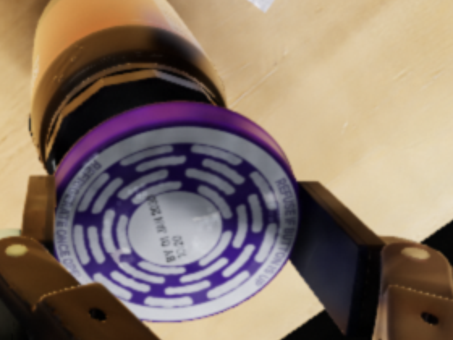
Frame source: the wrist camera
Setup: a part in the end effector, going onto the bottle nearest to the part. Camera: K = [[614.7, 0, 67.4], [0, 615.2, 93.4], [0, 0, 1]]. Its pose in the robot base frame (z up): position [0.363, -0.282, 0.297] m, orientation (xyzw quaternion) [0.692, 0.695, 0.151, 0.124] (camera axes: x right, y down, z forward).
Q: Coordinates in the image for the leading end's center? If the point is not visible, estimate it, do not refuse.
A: [169, 210]

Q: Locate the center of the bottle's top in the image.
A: [143, 167]

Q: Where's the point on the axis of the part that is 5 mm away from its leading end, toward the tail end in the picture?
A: [172, 221]

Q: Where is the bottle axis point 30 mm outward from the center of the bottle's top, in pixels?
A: [159, 222]

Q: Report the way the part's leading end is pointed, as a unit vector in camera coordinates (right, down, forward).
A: [-0.01, -0.45, 0.89]

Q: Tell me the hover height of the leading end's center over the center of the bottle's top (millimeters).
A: 26.4 mm

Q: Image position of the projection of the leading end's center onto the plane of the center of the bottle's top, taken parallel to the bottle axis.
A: [153, 162]

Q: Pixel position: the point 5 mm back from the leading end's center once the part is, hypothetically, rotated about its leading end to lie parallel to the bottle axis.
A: [173, 220]

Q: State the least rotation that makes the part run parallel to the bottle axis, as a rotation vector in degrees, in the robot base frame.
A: [-2, -4, 0]

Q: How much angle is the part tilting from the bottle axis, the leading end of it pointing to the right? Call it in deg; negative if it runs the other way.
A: 3

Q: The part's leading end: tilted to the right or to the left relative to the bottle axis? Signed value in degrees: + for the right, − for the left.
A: 3

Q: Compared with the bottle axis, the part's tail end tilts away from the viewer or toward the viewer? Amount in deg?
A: away, 4°

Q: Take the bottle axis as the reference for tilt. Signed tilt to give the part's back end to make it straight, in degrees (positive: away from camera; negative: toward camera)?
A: -4°

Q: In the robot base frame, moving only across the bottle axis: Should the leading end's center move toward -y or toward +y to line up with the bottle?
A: -y

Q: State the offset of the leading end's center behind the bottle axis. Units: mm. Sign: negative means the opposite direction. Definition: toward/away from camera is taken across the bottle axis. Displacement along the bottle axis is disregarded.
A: -0.4

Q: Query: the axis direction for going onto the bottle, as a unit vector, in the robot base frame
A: [0.00, 0.00, -1.00]
